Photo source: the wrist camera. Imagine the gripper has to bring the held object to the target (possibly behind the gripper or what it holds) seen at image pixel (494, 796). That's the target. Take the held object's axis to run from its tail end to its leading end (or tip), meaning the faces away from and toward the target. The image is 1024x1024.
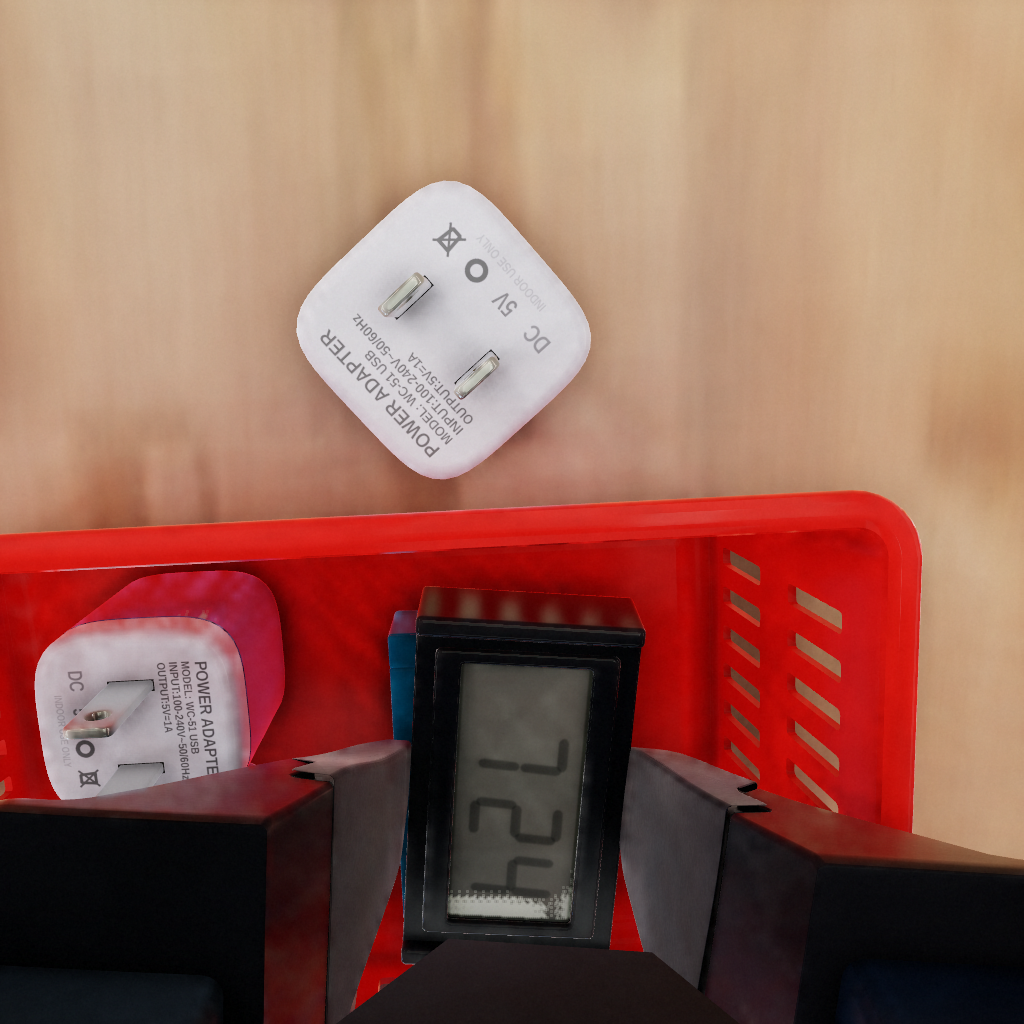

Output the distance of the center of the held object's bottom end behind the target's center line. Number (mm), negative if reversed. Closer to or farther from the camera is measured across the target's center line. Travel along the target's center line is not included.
-8.4

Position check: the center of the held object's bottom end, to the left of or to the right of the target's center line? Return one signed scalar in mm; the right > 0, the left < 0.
4.0

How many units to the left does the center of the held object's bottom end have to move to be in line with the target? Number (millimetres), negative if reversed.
4.0

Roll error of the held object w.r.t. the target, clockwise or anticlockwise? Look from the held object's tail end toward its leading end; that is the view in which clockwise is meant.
clockwise

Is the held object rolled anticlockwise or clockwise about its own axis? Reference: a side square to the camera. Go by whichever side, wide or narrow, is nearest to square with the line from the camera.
clockwise

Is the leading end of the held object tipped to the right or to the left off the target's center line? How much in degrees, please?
1° right

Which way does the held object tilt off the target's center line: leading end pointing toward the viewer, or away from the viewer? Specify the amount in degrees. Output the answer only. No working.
3° toward

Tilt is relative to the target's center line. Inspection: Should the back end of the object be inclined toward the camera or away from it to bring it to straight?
The back end should be inclined 3° toward the camera.
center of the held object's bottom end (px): (516, 757)
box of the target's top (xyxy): [385, 626, 594, 955]
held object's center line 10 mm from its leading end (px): (517, 789)
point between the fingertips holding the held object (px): (517, 766)
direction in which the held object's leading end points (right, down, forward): [-0.02, -0.25, 0.97]
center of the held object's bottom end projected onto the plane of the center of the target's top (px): (515, 748)
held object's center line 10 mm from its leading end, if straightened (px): (518, 785)
